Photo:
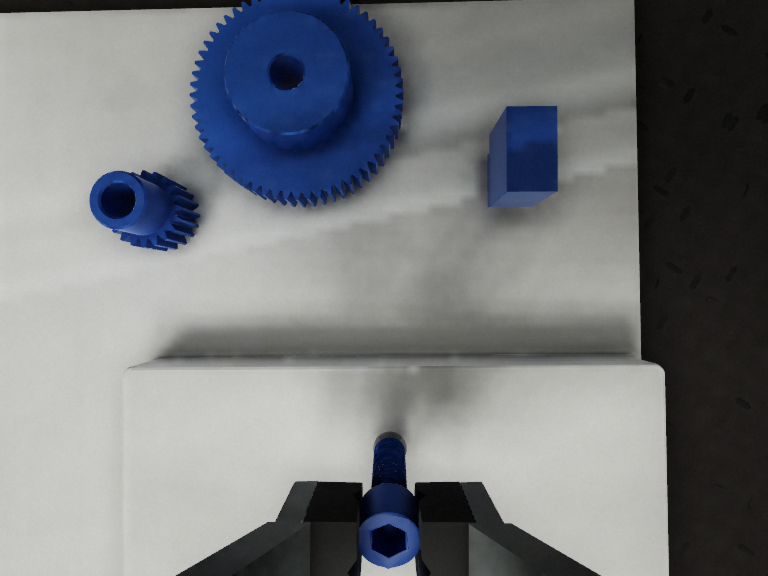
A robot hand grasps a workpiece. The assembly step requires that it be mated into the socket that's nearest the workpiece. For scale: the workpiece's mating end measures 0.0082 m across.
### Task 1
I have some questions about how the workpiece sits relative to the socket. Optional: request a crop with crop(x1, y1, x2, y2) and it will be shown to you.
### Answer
crop(290, 400, 460, 570)
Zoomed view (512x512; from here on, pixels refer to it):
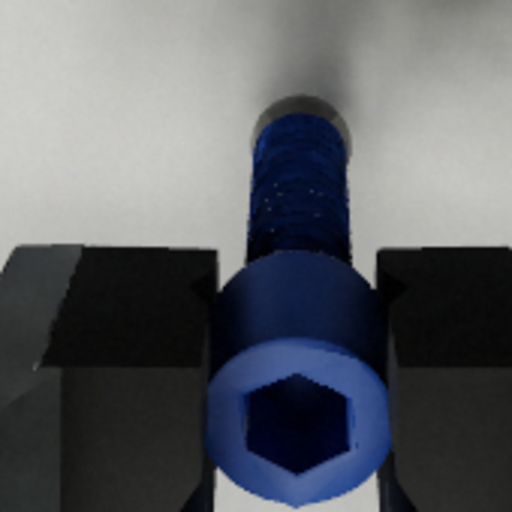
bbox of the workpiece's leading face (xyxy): [253, 108, 346, 192]
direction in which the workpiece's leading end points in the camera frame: [0.02, -0.18, 0.98]
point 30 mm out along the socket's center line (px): (299, 343)
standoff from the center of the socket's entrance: 2.1 mm
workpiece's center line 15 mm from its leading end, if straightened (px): (298, 235)
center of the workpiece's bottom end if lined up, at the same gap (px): (301, 155)
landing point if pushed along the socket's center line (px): (299, 140)
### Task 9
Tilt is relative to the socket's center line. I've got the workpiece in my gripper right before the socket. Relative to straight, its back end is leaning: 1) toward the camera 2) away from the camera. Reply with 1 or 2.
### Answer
2
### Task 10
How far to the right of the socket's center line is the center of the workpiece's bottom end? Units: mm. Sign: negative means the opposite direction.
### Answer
-0.1
